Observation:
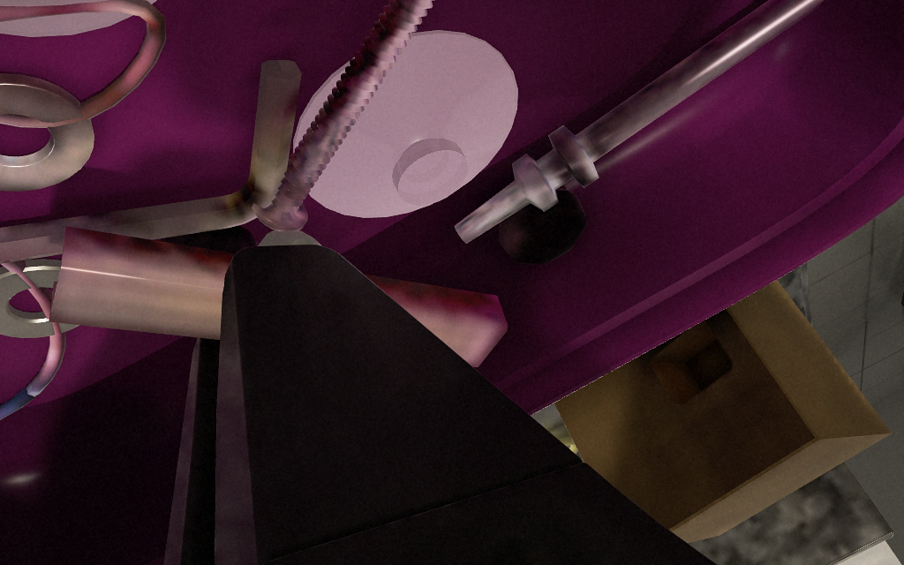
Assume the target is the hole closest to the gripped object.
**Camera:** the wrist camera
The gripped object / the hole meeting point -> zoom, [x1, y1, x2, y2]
[340, 20, 870, 550]
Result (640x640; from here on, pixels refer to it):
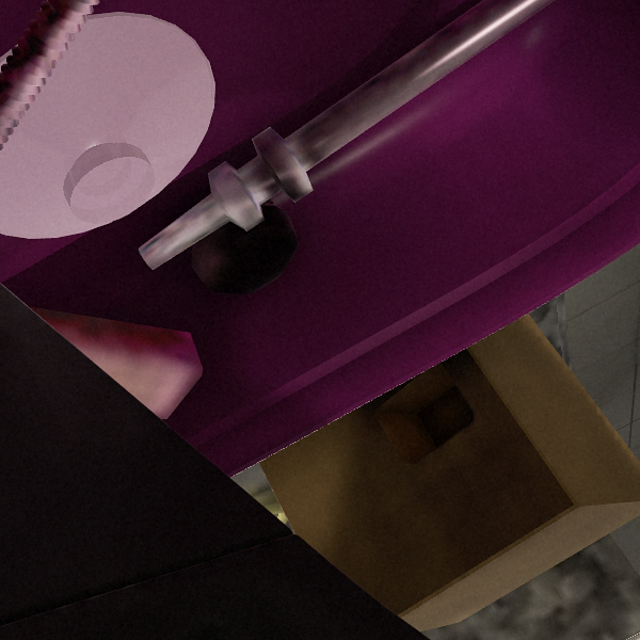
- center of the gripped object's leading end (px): [177, 377]
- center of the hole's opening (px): [422, 414]
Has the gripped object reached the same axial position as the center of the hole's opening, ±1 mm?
no
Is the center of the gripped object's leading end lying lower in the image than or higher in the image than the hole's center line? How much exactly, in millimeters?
higher, 2.2 mm
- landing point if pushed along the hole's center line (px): [439, 399]
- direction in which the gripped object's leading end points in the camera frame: [0.86, 0.14, 0.49]
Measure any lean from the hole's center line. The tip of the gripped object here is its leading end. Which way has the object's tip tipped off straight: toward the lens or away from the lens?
Toward the lens, by 14°.
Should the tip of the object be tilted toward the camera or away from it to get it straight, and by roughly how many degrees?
Away from the camera, 14°
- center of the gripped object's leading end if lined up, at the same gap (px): [158, 399]
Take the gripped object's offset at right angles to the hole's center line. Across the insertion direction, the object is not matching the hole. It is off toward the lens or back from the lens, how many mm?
Toward the lens, 2.4 mm.
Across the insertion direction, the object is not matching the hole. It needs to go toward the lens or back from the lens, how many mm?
Back from the lens, 2.4 mm.
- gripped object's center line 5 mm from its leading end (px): [133, 372]
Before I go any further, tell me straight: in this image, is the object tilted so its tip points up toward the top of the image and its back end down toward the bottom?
No
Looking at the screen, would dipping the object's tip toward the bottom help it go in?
No
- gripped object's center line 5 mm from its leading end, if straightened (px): [140, 374]
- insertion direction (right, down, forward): [0.73, 0.10, 0.68]
